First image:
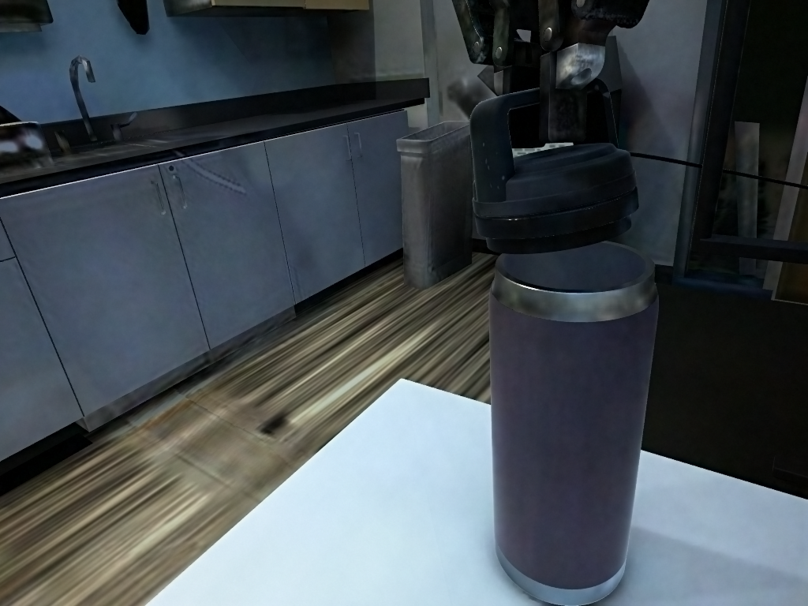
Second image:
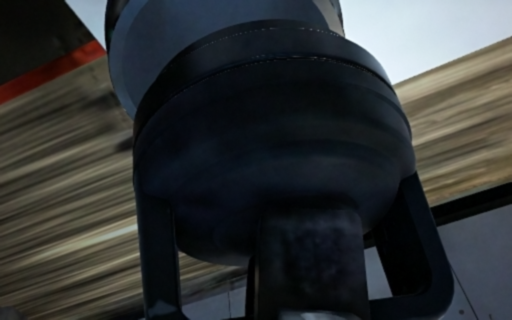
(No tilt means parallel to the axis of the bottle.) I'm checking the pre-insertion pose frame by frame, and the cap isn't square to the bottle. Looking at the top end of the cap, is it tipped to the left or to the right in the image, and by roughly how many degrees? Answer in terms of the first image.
To the left, about 9°
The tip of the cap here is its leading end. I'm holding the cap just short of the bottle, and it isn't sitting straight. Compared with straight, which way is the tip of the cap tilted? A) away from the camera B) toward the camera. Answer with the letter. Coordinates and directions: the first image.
B
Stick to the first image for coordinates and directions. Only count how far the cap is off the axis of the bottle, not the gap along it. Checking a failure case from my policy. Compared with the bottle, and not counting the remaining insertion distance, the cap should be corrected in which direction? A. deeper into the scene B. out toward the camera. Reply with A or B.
A
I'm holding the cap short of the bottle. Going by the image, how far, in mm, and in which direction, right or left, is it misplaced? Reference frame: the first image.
8.1 mm, left
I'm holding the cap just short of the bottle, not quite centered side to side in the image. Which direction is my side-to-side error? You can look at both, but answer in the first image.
Leftward.
